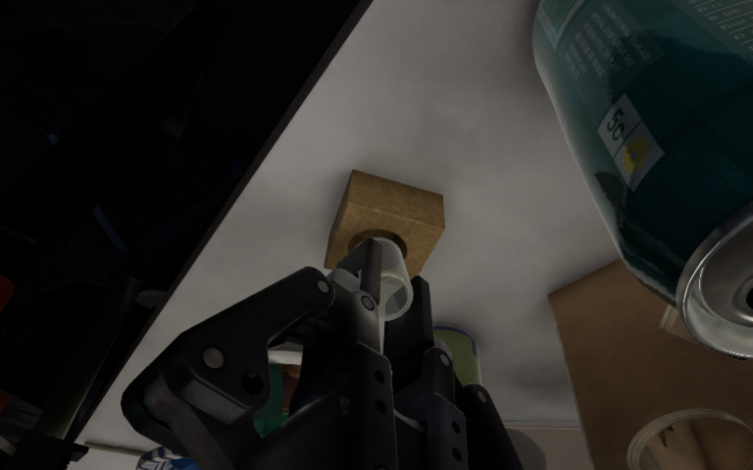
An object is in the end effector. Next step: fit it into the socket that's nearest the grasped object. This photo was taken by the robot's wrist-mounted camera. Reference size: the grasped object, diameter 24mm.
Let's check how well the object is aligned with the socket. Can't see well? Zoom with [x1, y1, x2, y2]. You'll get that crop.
[300, 180, 470, 350]
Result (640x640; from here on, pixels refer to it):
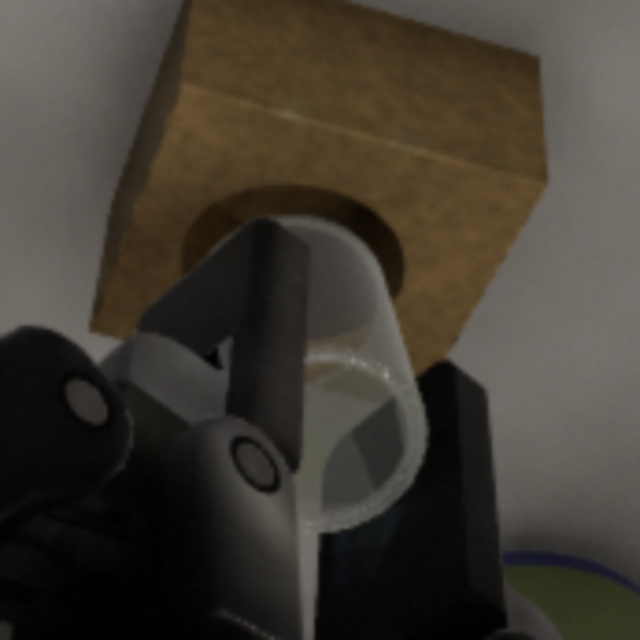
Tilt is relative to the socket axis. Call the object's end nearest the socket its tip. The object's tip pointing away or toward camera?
away
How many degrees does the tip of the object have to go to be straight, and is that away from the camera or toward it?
21°, toward the camera
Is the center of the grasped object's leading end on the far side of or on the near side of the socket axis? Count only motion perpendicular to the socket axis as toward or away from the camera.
Near side
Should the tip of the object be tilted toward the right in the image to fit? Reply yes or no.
yes
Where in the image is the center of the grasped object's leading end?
[287, 305]
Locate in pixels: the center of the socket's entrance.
[292, 266]
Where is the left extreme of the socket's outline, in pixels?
[179, 257]
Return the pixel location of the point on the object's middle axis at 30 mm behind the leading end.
[318, 435]
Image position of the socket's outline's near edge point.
[298, 184]
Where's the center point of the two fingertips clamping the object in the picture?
[311, 353]
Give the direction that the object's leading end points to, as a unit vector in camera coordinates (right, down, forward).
[-0.11, -0.41, 0.91]
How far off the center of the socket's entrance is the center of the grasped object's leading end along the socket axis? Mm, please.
8 mm
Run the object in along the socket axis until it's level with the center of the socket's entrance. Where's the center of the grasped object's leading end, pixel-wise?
[291, 257]
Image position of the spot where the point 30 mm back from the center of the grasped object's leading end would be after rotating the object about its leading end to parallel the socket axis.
[273, 509]
